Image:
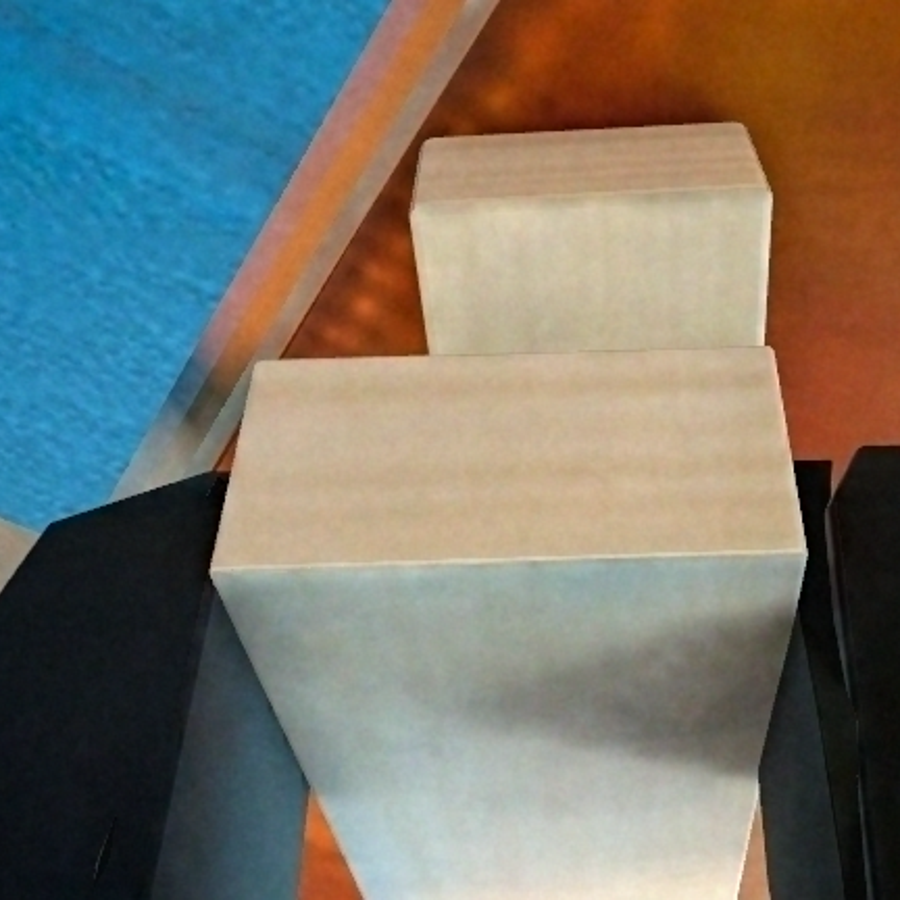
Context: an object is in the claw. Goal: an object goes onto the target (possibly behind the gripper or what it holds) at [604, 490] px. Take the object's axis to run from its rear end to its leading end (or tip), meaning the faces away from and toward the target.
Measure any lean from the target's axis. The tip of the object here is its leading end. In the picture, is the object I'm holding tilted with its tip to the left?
No

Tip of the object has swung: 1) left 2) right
2

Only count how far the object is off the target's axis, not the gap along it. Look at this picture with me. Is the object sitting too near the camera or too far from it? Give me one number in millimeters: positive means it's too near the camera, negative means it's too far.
+7.2 mm

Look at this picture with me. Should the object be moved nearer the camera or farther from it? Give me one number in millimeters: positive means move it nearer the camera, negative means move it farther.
-7.2 mm

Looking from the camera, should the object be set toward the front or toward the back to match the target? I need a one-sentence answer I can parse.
It should be set toward the back.

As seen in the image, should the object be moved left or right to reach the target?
Right

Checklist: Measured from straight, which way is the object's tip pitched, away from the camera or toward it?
The tip is pitched 13° toward the camera.
